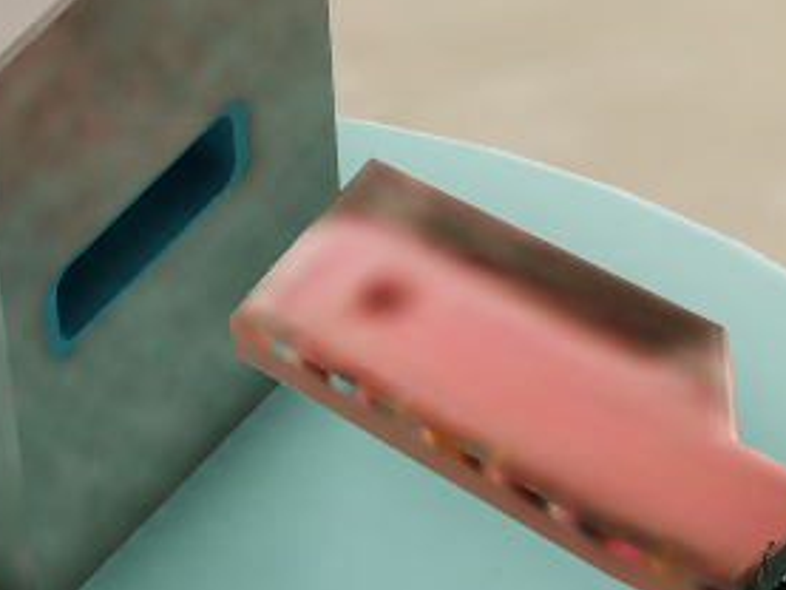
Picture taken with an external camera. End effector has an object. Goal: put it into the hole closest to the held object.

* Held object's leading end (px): [297, 251]
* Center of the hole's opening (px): [146, 227]
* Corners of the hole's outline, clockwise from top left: [53, 280], [231, 106], [236, 176], [61, 349]
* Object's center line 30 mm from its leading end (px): [644, 427]
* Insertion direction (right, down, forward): [-0.76, -0.42, 0.50]
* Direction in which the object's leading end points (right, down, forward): [-0.74, -0.36, 0.57]
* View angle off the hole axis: 64°
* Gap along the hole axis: 7 mm
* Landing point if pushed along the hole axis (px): [221, 208]
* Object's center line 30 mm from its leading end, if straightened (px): [650, 449]
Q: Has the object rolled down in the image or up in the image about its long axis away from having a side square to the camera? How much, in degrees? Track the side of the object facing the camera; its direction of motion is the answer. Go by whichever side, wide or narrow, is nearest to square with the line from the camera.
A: Up, 33°
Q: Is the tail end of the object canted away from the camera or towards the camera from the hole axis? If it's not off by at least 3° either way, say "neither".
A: Towards
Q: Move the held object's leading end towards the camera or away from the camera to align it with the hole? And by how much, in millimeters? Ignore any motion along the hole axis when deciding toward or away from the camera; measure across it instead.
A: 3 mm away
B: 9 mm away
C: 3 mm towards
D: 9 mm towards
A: D
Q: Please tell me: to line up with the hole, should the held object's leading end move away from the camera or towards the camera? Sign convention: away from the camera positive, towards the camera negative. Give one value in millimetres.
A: -9
